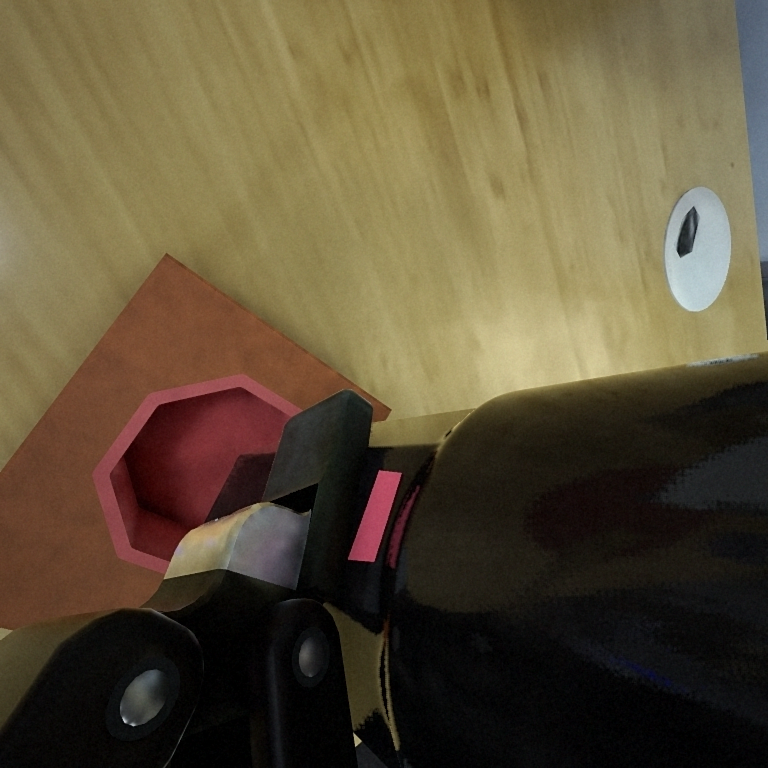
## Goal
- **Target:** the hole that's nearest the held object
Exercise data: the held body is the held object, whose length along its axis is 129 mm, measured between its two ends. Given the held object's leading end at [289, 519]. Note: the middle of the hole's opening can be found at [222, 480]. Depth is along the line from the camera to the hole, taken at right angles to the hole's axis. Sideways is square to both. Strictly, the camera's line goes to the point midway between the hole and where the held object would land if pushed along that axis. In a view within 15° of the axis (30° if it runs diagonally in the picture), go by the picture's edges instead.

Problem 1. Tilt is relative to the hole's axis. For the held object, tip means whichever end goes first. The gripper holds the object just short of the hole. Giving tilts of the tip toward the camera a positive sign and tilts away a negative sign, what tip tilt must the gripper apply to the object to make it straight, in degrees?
+3°
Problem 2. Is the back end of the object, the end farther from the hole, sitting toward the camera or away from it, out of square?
Toward the camera
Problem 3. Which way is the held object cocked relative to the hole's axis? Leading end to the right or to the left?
Left
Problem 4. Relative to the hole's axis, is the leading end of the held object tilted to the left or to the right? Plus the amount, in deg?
Left, 20°
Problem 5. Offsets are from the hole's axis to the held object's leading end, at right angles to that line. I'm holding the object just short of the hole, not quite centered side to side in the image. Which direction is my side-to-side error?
Rightward.
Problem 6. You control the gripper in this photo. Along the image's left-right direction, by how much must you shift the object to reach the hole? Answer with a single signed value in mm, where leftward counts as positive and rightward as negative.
+12.5 mm
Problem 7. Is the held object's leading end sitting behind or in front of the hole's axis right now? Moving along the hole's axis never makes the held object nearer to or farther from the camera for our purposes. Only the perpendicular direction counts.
Behind
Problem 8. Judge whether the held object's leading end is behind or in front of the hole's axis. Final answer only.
Behind
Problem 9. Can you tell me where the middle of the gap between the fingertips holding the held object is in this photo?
[418, 458]
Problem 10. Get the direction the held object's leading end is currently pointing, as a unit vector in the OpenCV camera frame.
[-0.69, 0.08, 0.72]
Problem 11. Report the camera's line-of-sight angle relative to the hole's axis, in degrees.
19°
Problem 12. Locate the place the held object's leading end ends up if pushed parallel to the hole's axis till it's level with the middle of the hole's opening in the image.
[277, 501]
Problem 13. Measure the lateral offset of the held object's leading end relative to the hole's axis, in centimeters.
2.05 cm
